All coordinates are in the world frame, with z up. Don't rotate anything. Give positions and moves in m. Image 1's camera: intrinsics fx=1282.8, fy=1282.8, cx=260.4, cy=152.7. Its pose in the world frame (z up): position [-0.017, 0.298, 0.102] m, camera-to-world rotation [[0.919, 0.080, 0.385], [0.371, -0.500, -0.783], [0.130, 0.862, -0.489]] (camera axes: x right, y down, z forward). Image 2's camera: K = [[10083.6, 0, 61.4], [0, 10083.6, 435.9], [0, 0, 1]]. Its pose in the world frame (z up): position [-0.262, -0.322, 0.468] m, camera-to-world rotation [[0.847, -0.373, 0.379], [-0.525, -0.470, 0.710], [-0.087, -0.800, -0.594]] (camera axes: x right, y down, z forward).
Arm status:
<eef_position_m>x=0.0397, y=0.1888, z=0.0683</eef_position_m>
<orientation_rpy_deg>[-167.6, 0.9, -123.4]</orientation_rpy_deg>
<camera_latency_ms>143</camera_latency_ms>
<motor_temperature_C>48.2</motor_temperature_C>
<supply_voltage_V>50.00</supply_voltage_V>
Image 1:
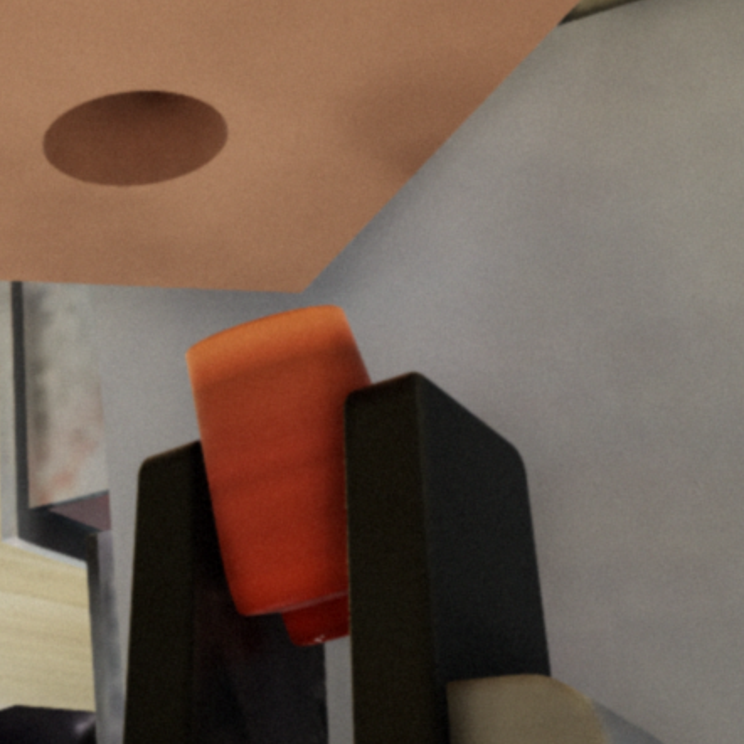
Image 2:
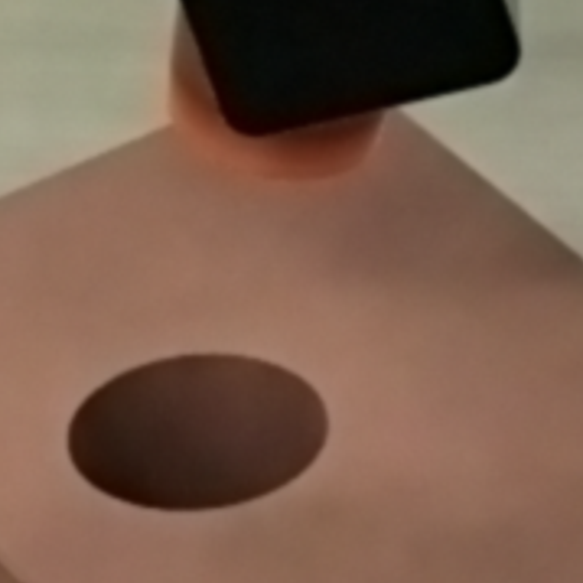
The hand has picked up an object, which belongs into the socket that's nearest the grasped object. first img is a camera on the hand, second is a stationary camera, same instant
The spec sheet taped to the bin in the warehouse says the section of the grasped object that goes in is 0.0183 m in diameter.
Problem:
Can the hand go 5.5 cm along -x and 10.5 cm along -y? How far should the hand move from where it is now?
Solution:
x=-0.0550, y=-0.1050, z=0.0000

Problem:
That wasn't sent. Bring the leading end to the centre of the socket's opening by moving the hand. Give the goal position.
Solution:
x=0.0297, y=0.1861, z=0.0466

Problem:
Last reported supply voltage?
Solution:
50.00 V
